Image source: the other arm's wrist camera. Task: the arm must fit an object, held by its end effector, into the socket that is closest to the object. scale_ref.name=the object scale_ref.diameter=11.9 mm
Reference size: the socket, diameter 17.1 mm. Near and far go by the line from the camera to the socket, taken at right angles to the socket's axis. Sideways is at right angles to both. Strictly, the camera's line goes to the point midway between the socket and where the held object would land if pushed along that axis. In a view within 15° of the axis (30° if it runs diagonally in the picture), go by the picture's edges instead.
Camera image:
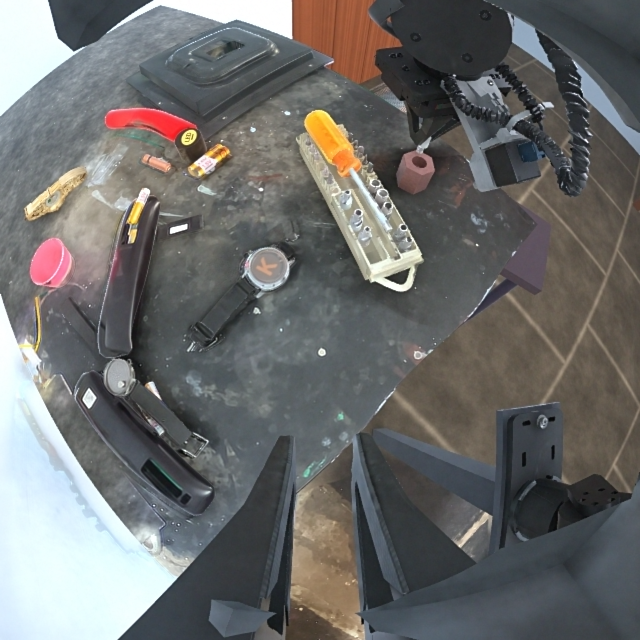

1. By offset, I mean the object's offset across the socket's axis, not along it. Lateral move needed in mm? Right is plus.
4.6 mm
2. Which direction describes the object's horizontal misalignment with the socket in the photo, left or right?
Left
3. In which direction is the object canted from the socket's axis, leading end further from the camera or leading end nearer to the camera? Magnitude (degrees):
Hard to tell from this view: probably between 23.0° nearer and 8.0° further. I'd look again from closer, or from another side.
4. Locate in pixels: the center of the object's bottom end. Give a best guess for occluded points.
(419, 151)
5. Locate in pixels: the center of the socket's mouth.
(419, 162)
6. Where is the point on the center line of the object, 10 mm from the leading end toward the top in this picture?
(421, 145)
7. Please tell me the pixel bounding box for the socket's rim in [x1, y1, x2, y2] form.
[411, 156, 426, 168]
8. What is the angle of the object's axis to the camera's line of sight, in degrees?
46.1
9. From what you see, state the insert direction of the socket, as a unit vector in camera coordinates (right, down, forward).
[-0.04, 0.24, 0.97]
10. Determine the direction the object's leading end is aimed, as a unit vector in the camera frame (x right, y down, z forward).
[-0.02, 0.22, 0.98]
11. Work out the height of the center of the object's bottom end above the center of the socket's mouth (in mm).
11.6
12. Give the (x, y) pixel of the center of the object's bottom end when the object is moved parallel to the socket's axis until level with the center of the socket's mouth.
(416, 158)
